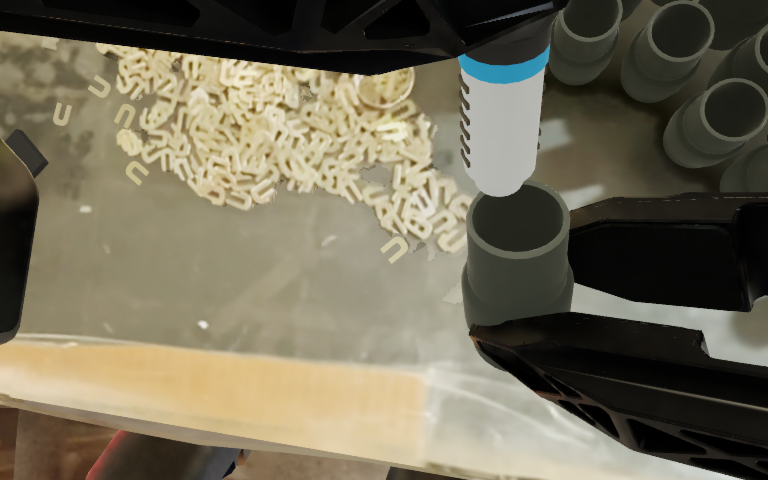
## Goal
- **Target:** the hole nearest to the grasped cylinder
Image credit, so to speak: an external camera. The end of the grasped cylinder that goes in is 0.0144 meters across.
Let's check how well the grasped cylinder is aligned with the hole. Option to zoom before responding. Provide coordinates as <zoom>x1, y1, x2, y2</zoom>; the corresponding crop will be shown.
<zoom>370, 10, 700, 340</zoom>
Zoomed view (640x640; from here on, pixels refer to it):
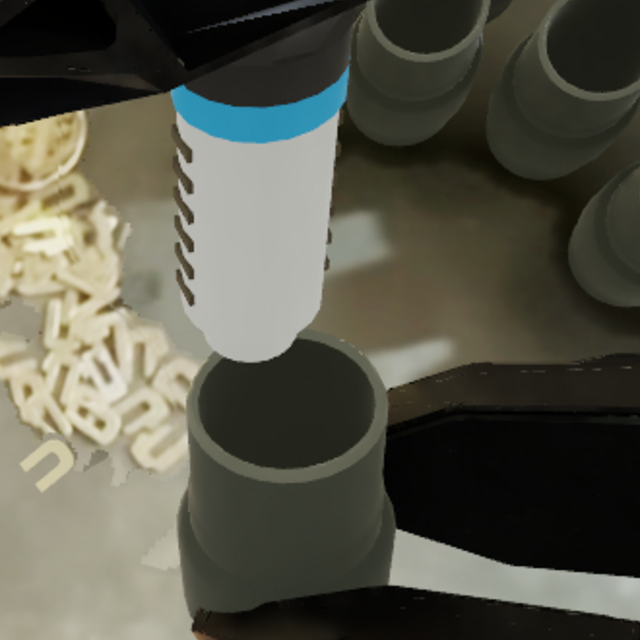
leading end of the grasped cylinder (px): [249, 328]
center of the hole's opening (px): [285, 397]
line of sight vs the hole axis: 40°
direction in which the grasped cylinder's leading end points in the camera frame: [0.12, 0.63, 0.77]
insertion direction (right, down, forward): [0.17, 0.61, 0.78]
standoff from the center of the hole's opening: 1.8 mm
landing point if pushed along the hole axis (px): [250, 340]
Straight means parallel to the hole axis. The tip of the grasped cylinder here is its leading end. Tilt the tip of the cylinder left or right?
Right
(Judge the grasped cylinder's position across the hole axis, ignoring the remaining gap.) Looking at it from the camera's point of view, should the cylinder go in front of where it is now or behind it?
front
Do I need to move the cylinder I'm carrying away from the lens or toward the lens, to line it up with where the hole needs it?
I need to move it toward the lens.
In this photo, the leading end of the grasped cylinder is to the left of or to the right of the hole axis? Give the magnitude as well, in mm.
3.5 mm left
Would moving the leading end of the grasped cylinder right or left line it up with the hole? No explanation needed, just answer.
right
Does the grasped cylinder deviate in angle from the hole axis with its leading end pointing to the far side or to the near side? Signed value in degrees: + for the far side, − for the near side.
-2
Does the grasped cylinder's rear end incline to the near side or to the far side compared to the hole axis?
far side
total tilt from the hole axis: 4°
